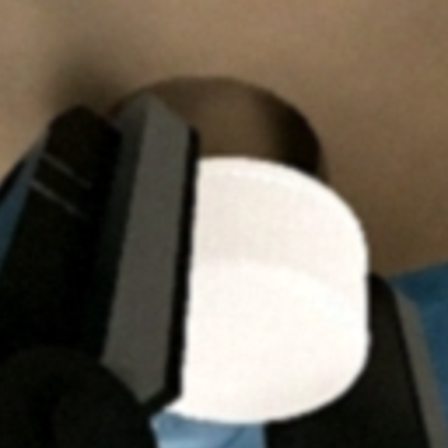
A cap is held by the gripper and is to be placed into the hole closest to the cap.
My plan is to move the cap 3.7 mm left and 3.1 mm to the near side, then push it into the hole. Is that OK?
Not yet. Swing the cap's back end 7° right and 7° to the near side, pivoting on its leading end. Then make that move, and guide it straight in.
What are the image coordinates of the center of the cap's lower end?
[234, 259]
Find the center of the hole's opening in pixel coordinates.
[202, 196]
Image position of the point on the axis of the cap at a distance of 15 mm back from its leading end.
[226, 358]
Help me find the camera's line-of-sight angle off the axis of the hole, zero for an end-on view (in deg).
35°
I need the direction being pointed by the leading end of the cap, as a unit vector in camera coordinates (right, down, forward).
[0.08, -0.78, 0.62]
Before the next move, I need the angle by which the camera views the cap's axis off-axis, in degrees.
47°
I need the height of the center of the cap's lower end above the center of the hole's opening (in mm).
9.2 mm
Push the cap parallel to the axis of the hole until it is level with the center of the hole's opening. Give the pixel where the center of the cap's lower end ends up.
[231, 214]
